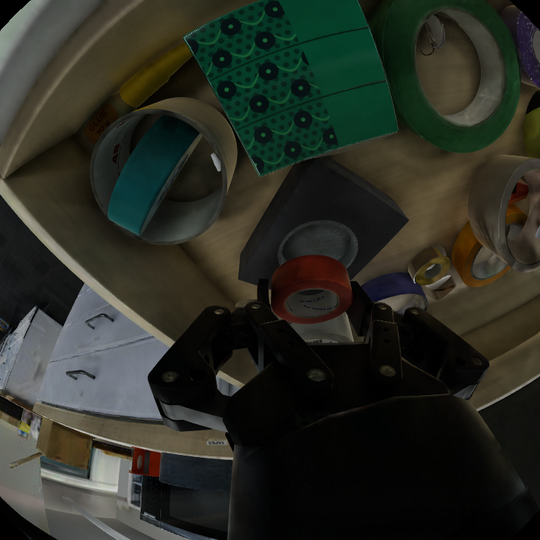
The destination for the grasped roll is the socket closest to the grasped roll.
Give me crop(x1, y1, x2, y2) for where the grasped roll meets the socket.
crop(210, 160, 400, 350)
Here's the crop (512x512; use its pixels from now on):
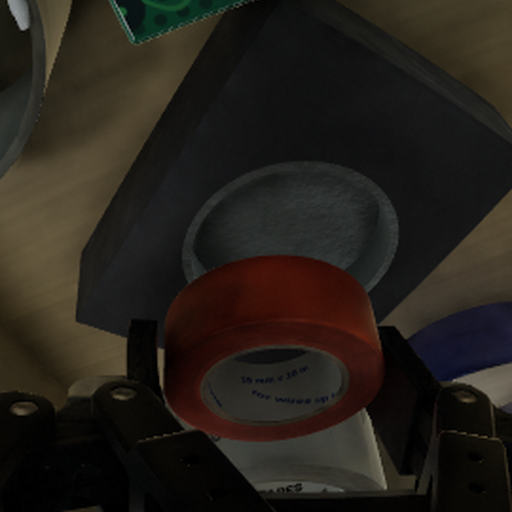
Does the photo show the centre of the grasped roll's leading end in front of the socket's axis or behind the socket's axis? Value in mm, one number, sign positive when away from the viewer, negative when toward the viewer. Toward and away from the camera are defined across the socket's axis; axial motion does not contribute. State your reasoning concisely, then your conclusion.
Leading end at (268, 326), socket at (292, 253)
Gap along the axis ≈ 18.5 mm
Pushed straight in, it lands at (259, 276)
Its miss has a component of 16.0 px away from the viewer
Scale that way ≈ 2.66 px/mm
Offset = 16.0 / 2.66 = 6.0 mm
Answer: +6.0
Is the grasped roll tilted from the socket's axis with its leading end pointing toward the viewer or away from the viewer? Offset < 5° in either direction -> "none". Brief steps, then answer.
If it were straight, the grasped roll would be seen about 49° from end-on
It's seen about 52° from end-on
Its back end leans 52 - 49 = 3° away from the viewer, so its leading end points toward the viewer
Answer: none
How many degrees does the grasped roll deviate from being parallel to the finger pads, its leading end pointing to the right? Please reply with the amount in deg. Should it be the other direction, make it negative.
0
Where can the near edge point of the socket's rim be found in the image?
(276, 172)
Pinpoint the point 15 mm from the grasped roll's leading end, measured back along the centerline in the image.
(273, 375)
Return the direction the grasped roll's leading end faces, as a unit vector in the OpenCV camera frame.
[0.02, -0.76, 0.66]
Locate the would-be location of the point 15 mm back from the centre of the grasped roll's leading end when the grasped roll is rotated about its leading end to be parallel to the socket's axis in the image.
(276, 373)
